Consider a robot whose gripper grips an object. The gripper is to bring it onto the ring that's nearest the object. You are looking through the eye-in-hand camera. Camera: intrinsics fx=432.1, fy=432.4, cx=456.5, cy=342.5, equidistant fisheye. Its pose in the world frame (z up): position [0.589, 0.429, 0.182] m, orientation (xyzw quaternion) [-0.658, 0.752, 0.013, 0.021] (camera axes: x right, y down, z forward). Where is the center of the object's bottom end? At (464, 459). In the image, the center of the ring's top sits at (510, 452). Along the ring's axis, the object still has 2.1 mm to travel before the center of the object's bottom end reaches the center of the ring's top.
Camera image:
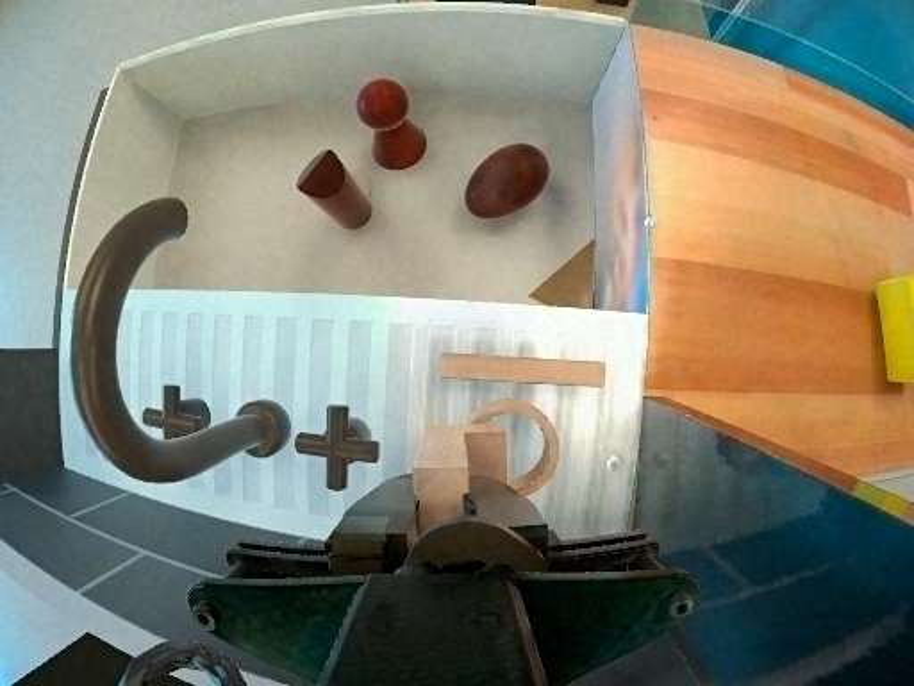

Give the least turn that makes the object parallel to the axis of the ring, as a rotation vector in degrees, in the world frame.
[-4, 1, 0]

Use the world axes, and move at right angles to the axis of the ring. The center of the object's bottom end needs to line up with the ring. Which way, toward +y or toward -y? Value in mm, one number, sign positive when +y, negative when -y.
-18.0

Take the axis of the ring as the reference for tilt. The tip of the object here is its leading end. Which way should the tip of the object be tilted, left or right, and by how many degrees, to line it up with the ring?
Right, 4 degrees

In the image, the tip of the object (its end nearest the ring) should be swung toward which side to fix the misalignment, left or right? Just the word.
right

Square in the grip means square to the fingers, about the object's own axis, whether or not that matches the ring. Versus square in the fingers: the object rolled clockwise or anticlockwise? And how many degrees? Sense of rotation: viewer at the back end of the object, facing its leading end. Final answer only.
0 deg

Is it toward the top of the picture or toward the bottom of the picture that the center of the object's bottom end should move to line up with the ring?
Up

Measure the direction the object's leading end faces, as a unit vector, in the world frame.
[0.02, 0.06, -1.00]

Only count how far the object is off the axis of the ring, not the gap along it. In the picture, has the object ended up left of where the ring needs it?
Yes

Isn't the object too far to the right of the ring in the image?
No

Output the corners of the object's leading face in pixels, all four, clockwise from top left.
(424, 425), (501, 422), (502, 491), (428, 494)

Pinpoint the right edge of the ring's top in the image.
(560, 451)

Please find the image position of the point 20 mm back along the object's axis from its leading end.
(466, 475)

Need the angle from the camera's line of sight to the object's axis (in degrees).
16

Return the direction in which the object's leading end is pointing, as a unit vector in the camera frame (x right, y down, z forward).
[-0.02, -0.01, 1.00]

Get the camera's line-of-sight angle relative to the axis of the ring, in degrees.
15

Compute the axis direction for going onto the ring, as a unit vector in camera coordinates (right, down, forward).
[0.05, 0.01, 1.00]

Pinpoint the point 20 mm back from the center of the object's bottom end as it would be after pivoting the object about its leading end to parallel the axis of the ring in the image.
(462, 474)

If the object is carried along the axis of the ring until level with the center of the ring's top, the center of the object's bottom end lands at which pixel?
(464, 458)

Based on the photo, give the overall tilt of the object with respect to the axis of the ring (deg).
4
